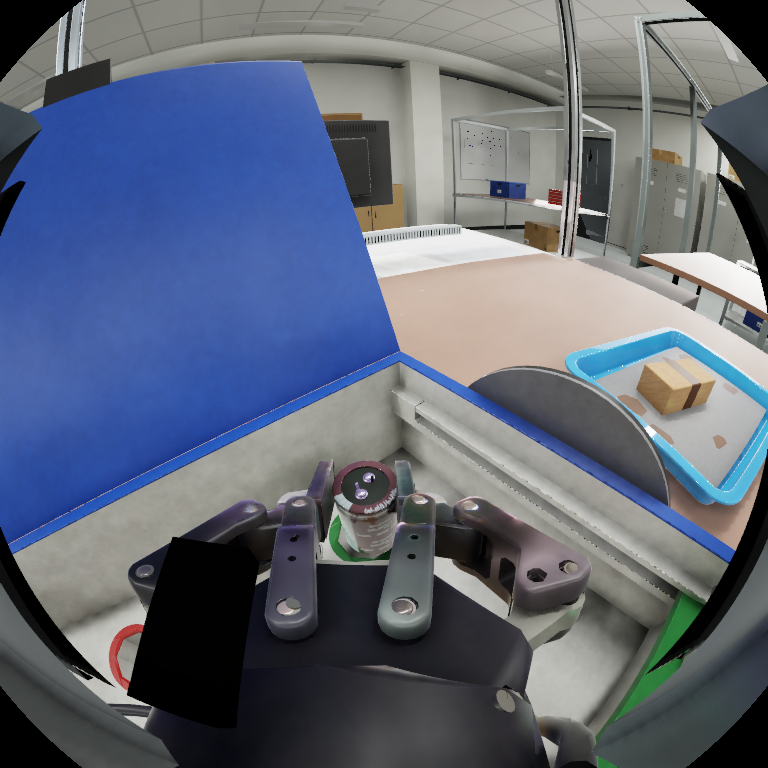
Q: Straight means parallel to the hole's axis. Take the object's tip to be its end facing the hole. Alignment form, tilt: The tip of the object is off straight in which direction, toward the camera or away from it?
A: The tip is off straight by 2° away from the camera.
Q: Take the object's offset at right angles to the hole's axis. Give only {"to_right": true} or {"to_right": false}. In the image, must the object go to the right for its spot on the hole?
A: {"to_right": false}
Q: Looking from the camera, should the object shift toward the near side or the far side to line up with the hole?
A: Far side
